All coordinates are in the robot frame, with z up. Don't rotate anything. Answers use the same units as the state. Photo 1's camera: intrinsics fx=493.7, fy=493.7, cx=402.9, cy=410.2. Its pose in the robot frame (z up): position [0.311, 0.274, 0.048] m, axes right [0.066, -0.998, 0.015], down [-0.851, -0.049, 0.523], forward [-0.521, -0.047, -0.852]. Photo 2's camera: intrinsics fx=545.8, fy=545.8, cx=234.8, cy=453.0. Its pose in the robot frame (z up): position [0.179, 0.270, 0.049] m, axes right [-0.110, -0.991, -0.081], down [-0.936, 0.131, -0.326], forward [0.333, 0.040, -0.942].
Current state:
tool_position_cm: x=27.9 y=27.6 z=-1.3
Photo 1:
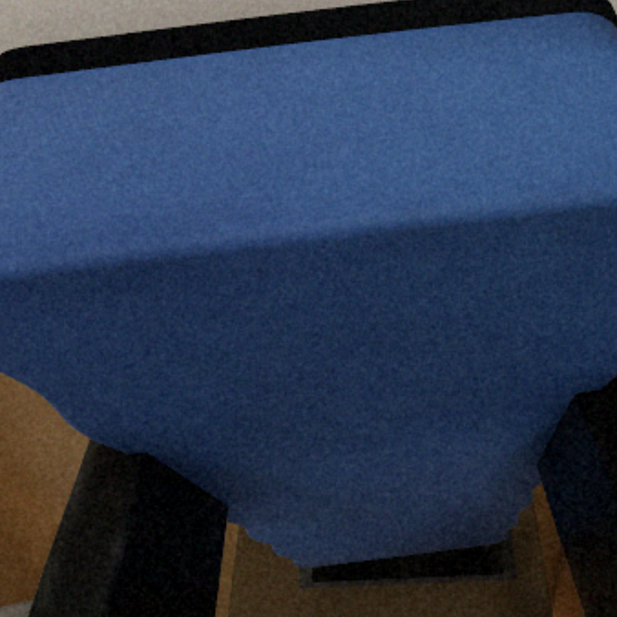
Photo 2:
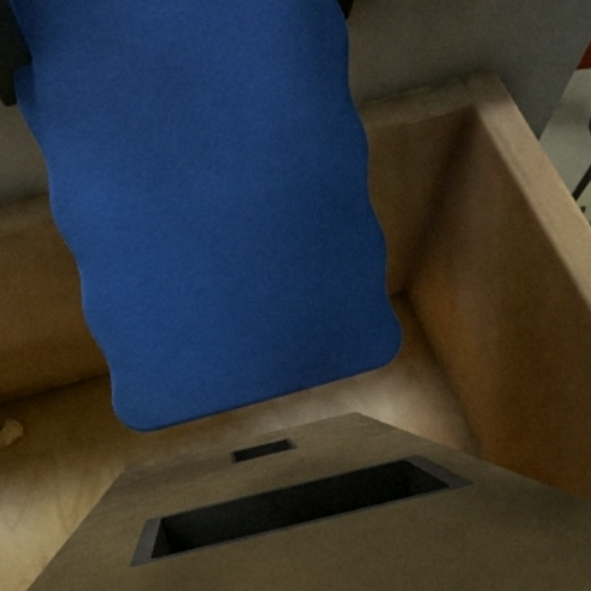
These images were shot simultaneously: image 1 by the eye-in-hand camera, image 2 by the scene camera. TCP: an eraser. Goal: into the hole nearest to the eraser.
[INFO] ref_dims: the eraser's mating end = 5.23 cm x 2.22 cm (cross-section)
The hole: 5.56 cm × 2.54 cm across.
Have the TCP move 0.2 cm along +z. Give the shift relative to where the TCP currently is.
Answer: x=0.0 y=0.0 z=0.2
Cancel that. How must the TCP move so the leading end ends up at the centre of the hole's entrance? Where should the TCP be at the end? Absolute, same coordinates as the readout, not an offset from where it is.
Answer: x=26.0 y=27.2 z=-2.4
